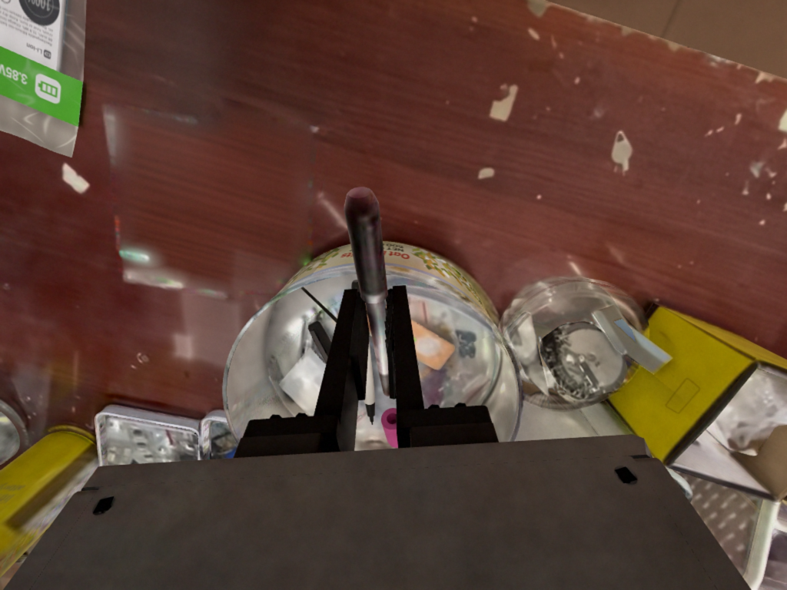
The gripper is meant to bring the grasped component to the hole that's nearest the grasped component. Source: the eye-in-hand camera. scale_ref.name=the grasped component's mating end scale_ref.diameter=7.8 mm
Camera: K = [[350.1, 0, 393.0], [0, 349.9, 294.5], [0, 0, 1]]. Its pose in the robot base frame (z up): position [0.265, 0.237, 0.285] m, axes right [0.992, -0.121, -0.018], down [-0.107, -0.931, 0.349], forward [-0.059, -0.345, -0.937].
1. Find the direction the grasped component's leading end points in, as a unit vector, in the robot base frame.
[-0.05, -0.91, -0.41]
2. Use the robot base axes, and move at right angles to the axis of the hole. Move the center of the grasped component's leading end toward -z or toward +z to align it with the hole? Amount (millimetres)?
-z, 1.2 mm
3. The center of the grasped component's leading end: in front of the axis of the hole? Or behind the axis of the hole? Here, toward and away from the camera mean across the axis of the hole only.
in front
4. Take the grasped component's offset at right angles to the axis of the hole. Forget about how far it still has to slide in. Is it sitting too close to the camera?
Yes
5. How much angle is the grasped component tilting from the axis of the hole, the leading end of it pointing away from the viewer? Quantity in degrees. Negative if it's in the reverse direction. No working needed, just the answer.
0
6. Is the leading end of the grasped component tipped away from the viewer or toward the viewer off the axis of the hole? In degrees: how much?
0°
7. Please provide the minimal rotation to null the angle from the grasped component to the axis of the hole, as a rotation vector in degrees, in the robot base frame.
[1, -1, 3]
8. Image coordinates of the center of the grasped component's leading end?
[388, 391]
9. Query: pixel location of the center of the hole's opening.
[392, 418]
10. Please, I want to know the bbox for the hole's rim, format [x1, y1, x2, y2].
[386, 413, 398, 424]
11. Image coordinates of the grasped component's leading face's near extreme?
[390, 396]
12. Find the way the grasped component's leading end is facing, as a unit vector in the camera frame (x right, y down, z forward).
[0.07, 0.71, 0.70]
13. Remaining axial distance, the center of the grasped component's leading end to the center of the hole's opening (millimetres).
40.8 mm
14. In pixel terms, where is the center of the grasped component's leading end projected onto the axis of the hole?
[384, 390]
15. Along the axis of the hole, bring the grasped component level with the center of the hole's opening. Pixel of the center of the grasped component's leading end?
[395, 419]
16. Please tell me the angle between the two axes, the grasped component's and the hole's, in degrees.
3°
